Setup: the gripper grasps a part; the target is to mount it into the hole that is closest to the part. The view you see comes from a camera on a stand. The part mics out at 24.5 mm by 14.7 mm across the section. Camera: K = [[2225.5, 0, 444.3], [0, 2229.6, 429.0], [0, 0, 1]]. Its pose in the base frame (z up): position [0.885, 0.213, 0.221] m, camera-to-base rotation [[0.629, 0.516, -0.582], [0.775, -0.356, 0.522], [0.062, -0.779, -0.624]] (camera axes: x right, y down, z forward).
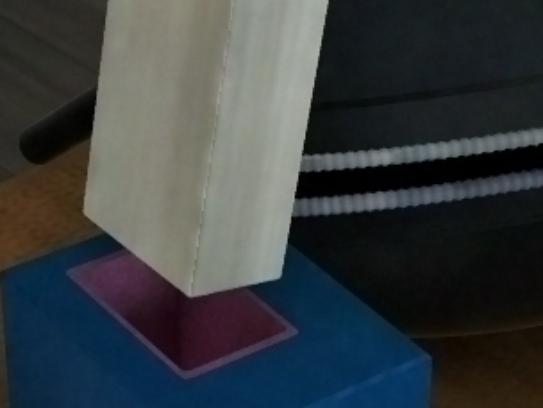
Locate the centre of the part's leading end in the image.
(180,247)
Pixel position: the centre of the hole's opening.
(180,301)
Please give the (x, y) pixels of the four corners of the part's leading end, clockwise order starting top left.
(80,214), (172,198), (282,280), (189,300)
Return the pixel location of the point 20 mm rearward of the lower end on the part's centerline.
(201,104)
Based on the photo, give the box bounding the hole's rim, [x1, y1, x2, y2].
[74, 236, 289, 372]
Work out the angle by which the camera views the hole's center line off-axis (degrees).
54°
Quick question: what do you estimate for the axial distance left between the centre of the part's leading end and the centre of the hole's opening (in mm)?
8.6 mm
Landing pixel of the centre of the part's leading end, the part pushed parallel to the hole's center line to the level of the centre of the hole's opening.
(181,301)
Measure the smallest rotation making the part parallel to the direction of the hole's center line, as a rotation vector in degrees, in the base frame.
[11, 2, 0]
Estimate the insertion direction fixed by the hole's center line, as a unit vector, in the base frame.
[0.00, 0.00, -1.00]
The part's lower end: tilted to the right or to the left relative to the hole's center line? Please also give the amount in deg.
left, 8°
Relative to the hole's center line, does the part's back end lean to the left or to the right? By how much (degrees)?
right, 8°
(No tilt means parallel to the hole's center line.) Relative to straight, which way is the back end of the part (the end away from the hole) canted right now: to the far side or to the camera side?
Far side
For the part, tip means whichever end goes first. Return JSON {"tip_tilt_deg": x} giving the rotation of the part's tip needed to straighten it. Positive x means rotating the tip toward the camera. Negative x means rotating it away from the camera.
{"tip_tilt_deg": -7}
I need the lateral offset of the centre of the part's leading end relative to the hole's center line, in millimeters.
0.2 mm
